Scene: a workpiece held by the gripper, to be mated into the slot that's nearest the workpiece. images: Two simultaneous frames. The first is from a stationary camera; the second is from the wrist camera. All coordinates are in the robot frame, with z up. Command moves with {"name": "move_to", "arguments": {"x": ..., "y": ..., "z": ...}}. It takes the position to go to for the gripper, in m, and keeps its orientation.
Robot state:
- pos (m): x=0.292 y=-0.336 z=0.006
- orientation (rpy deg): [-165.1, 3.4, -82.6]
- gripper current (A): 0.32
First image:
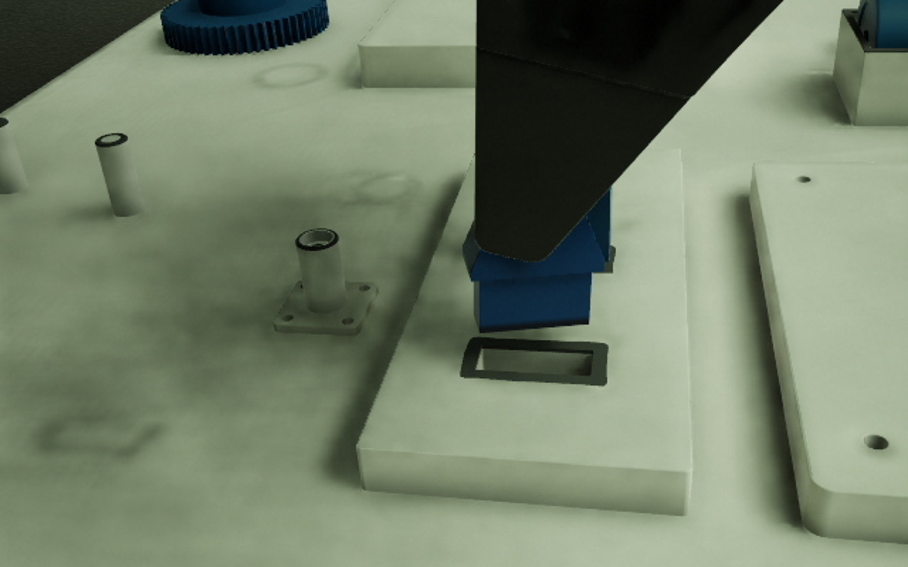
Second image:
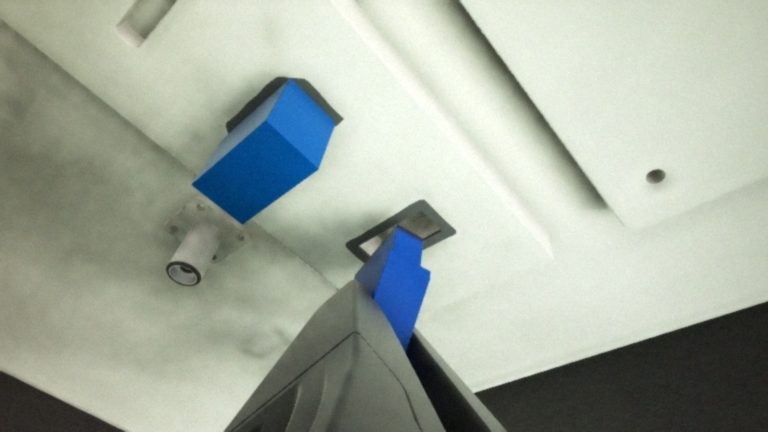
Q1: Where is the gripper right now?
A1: x=0.292 y=-0.336 z=0.006
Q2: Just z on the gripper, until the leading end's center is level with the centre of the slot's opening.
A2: {"name": "move_to", "arguments": {"x": 0.292, "y": -0.336, "z": -0.001}}
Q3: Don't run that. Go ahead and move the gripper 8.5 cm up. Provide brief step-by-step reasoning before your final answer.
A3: Now at x=0.292 y=-0.336 z=0.006
Move by x=0.000 y=0.000 z=0.085
x: 0.292 + 0.000 = 0.292
y: -0.336 + 0.000 = -0.336
z: 0.006 + 0.085 = 0.091
So: {"name": "move_to", "arguments": {"x": 0.292, "y": -0.336, "z": 0.091}}
